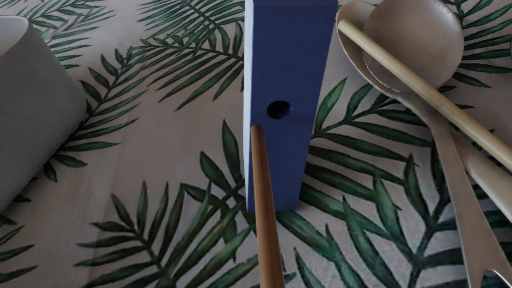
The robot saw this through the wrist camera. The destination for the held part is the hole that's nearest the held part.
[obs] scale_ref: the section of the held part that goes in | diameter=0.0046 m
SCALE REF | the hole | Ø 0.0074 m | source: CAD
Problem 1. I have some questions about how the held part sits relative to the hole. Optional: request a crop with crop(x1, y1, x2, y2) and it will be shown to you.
crop(190, 70, 310, 190)
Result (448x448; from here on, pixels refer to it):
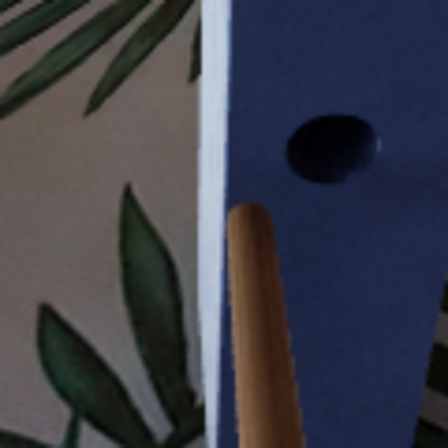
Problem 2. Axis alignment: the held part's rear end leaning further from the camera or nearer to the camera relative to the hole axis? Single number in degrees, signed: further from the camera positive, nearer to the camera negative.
0
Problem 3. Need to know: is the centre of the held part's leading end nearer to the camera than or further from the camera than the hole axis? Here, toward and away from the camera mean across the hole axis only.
further
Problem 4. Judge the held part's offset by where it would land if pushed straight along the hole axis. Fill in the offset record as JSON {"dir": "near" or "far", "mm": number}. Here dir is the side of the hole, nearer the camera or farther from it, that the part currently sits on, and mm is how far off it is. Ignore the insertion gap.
{"dir": "far", "mm": 2.3}
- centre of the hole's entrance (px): (332, 150)
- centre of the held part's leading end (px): (248, 212)
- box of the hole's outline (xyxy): [285, 113, 379, 184]
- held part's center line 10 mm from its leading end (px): (258, 309)
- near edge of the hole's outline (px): (329, 114)
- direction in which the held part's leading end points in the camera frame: [-0.07, -0.74, 0.67]
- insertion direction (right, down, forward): [-0.07, -0.73, 0.68]
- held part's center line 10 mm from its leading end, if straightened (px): (258, 308)
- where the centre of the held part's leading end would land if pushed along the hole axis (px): (245, 183)
